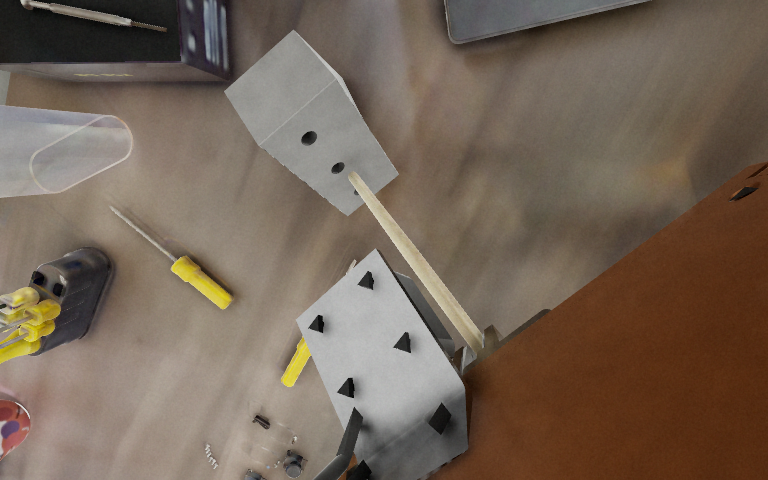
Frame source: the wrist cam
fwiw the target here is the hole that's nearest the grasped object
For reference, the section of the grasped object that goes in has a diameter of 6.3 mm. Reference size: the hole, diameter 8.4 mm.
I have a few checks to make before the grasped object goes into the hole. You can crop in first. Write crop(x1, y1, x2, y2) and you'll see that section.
crop(300, 140, 400, 240)
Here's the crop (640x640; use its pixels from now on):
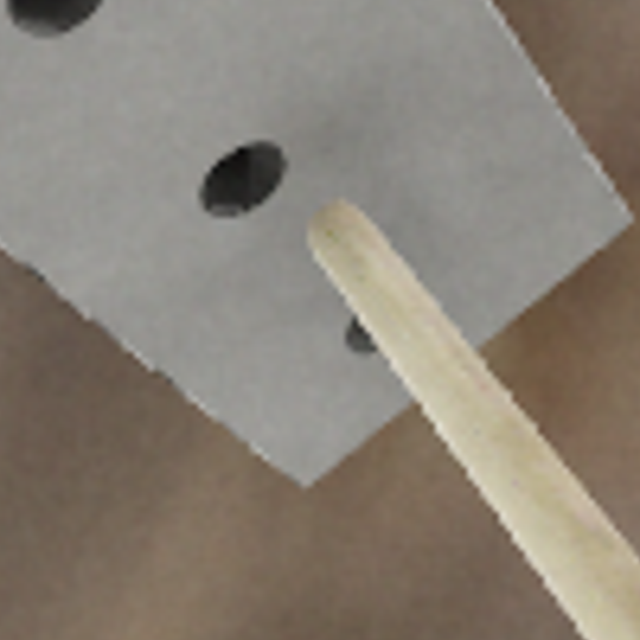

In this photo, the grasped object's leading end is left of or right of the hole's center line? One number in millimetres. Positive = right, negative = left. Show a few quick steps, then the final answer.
Leading end at (325,215), hole at (243,180)
Gap along the axis ≈ 6.4 mm
Pushed straight in, it lands at (288,166)
Its miss has a component of 44.0 px right
Scale that way ≈ 11.49 px/mm
Offset = 44.0 / 11.49 = 3.8 mm
=> 3.8

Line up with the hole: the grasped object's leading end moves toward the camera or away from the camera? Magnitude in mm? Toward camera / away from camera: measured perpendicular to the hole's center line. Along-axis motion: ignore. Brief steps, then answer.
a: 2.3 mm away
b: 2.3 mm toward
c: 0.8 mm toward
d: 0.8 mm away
Leading end at (325,215), hole at (243,180)
Gap along the axis ≈ 6.4 mm
Pushed straight in, it lands at (288,166)
Its miss has a component of 16.5 px away from the camera
Scale that way ≈ 7.09 px/mm
Offset = 16.5 / 7.09 = 2.3 mm
=> b

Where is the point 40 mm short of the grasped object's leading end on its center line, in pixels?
(577,551)

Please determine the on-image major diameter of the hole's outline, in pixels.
97 px

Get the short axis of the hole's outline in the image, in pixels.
60 px

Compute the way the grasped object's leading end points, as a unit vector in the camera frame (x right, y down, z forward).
[-0.54, -0.74, 0.40]
